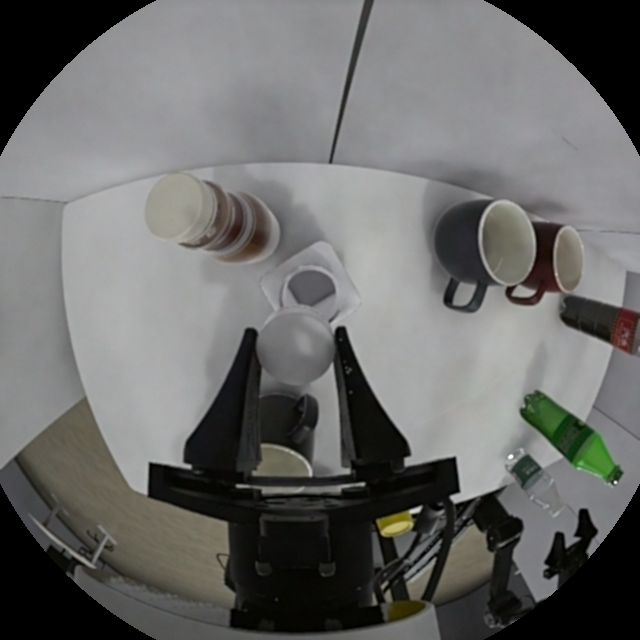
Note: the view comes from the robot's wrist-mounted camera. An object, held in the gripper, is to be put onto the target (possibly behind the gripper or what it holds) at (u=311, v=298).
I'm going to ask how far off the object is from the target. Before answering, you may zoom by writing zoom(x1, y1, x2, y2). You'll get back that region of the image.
zoom(210, 230, 440, 460)
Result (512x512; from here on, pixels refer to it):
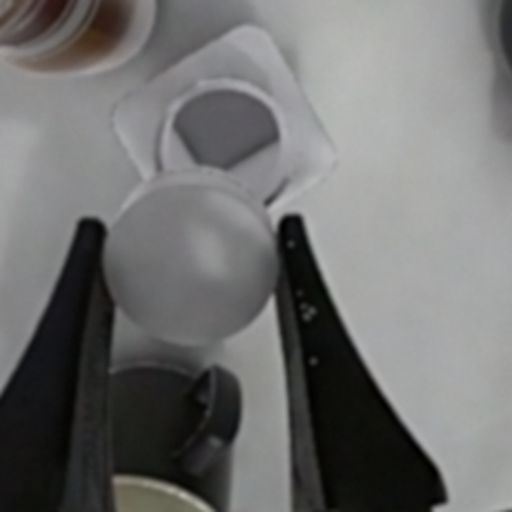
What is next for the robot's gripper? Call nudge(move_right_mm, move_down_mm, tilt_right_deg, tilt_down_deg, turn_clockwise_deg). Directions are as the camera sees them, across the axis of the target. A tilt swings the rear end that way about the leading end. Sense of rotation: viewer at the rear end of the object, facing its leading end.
nudge(8.1, -23.0, 0, -1, 0)
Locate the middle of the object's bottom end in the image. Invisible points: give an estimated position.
(193, 244)
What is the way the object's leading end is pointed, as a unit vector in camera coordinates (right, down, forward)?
[-0.04, -0.27, 0.96]
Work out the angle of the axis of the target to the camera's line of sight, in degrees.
9
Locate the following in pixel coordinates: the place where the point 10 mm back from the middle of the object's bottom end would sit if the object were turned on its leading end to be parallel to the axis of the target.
(191, 258)
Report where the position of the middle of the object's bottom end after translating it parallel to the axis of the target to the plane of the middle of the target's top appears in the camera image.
(194, 239)
